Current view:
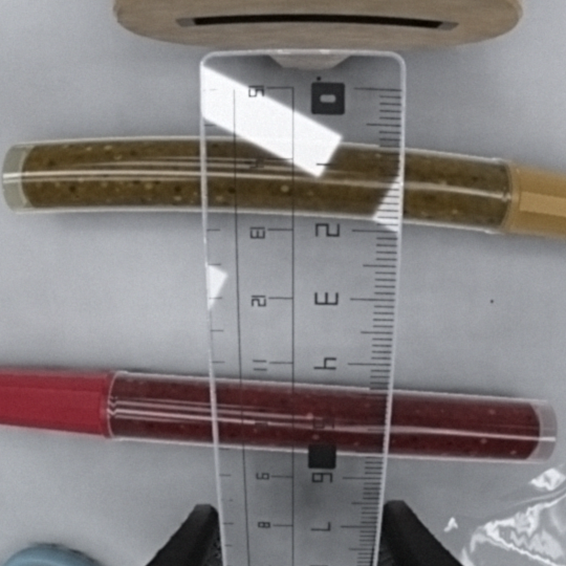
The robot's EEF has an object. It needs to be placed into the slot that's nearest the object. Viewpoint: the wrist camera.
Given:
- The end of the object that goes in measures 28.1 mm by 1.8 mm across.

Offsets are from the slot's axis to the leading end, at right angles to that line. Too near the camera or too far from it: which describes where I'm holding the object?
Too far from it.
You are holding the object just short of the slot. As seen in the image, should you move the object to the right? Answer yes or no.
Yes
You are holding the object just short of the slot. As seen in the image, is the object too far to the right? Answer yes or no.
No
